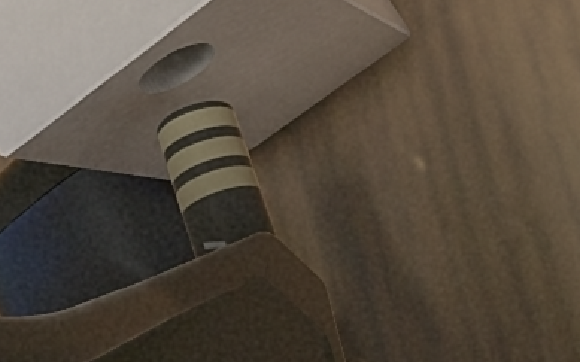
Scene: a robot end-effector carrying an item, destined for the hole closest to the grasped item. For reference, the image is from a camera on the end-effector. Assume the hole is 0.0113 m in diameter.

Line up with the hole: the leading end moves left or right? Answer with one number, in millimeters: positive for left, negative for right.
-1.0
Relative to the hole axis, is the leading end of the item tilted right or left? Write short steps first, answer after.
Leading end at (191, 111)
10 mm back along its center line: (215, 182)
If it were straight, that would be at (228, 177)
The difference has a component of 14.1 px left
At about 8.05 px/mm, that's 14.1 / 8.05 = 1.8 mm
Its rear end leans asin(1.8 / 10) = 10° that way, so its leading end points right
Answer: Right
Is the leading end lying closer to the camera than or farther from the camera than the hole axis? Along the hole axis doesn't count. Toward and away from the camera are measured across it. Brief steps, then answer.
Leading end at (191, 111), hole at (176, 68)
Gap along the axis ≈ 7.4 mm
Pushed straight in, it lands at (165, 64)
Its miss has a component of 9.1 px closer to the camera
Scale that way ≈ 2.93 px/mm
Offset = 9.1 / 2.93 = 3.1 mm
Answer: Closer
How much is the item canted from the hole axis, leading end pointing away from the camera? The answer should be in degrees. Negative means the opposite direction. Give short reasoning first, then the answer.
If it were straight, the item would be seen about 70° from end-on
It's seen about 68° from end-on
Its rear end leans 70 - 68 = 2° closer to the camera, so its leading end points farther from the camera
Answer: 2
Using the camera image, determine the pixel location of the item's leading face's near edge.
(184, 97)
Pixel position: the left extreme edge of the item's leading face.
(154, 125)
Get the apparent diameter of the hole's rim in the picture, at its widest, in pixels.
86
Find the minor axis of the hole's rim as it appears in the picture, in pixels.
33
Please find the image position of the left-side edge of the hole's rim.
(139, 89)
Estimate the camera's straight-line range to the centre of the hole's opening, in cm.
16.3 cm
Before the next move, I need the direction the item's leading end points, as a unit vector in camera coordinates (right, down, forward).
[-0.29, -0.87, 0.40]
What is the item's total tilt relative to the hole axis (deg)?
10
